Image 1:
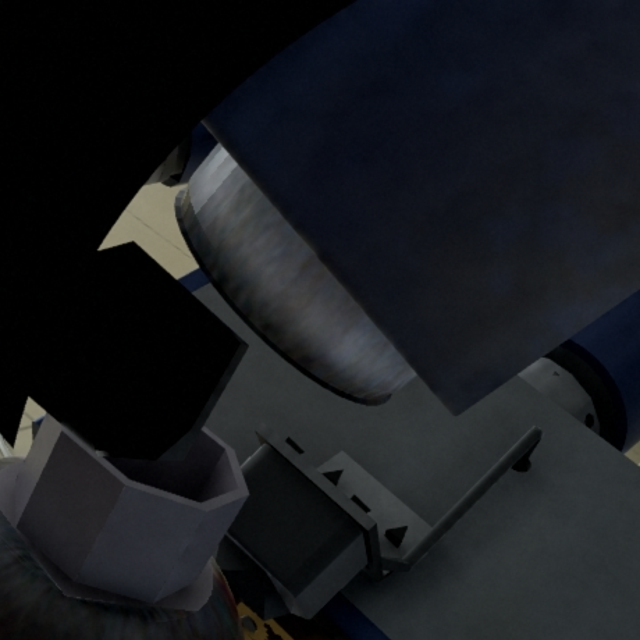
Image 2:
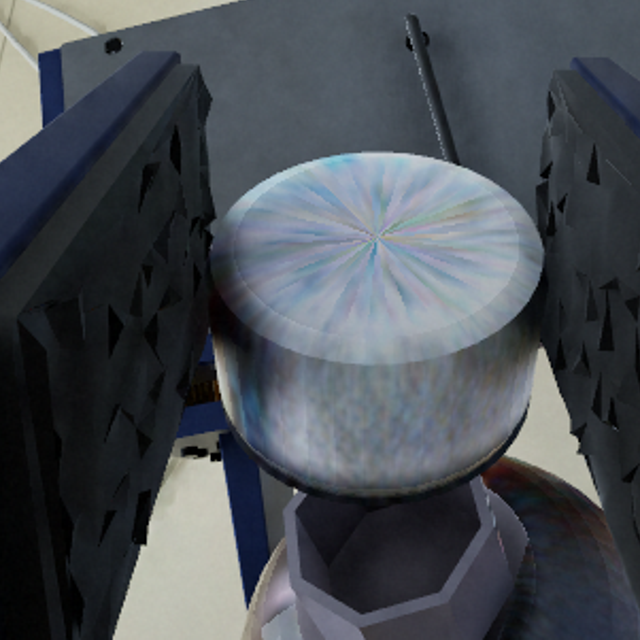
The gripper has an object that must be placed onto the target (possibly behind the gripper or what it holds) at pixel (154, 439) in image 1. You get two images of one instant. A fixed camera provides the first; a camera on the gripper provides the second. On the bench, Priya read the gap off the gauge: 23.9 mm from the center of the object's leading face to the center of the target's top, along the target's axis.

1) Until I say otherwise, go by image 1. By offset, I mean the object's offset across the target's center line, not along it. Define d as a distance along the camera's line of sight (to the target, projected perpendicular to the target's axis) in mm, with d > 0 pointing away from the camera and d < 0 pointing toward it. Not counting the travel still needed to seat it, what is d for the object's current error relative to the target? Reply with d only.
-0.9

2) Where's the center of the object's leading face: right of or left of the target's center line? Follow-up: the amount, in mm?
Right, 5.3 mm

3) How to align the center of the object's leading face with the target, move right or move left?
Left

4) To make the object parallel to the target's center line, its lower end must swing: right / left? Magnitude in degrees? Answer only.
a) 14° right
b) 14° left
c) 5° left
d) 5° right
a

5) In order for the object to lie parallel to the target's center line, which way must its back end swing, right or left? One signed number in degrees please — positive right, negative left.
-14

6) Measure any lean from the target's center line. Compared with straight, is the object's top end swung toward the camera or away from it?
The top end is swung toward the camera.

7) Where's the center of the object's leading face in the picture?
(289, 293)

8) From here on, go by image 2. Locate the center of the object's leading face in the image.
(376, 374)

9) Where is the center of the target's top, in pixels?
(384, 517)

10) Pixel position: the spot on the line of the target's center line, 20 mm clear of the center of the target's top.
(339, 420)

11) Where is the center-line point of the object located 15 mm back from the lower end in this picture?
(375, 265)

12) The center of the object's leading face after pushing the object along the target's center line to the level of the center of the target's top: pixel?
(423, 496)

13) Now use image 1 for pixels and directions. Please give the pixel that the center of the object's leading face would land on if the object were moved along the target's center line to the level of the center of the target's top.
(190, 463)
